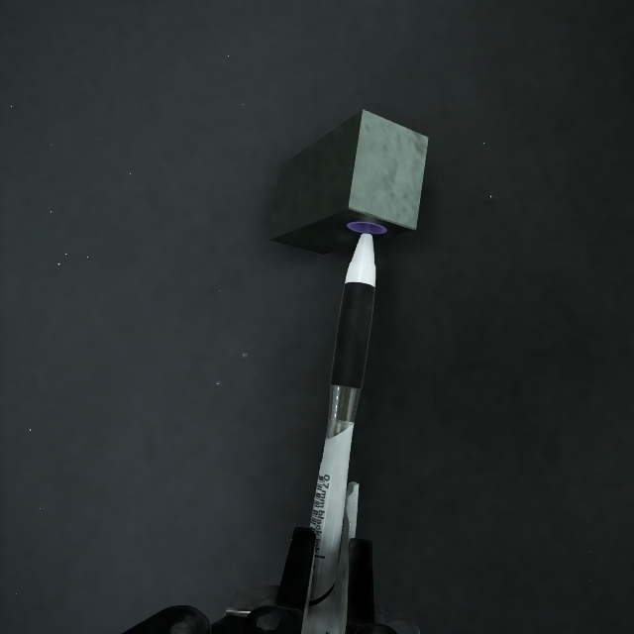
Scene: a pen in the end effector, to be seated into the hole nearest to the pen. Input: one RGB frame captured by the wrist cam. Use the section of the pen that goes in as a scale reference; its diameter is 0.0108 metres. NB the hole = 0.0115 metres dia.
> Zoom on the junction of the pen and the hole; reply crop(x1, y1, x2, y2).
crop(300, 220, 440, 360)
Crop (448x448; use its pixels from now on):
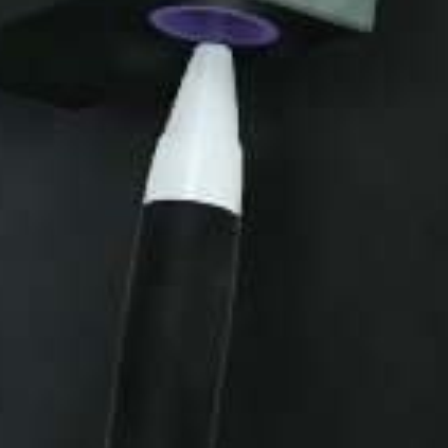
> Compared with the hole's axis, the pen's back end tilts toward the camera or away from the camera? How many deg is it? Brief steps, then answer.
If it were straight, the pen would be seen about 75° from end-on
It's seen about 69° from end-on
Its back end leans 75 - 69 = 6° toward the camera, so its leading end points away from the camera
Answer: toward, 6 degrees
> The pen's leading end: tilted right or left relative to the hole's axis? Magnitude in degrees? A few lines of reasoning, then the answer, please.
Leading end at (213, 49)
30 mm back along its center line: (176, 317)
If it were straight, that would be at (174, 321)
The difference has a component of 1.4 px right
At about 9.47 px/mm, that's 1.4 / 9.47 = 0.1 mm
Its back end leans asin(0.1 / 30) = 0° that way
Answer: 0 degrees
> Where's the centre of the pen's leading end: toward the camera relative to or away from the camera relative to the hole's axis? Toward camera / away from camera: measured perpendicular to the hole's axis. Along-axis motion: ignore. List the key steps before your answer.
Leading end at (213, 49), hole at (213, 26)
Gap along the axis ≈ 3.2 mm
Pushed straight in, it lands at (217, 20)
Its miss has a component of 5.8 px toward the camera
Scale that way ≈ 2.59 px/mm
Offset = 5.8 / 2.59 = 2.2 mm
Answer: toward
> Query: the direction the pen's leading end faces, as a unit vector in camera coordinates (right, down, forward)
[0.15, -0.97, 0.19]
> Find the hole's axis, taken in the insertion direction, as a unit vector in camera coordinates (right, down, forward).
[0.15, -0.98, 0.10]
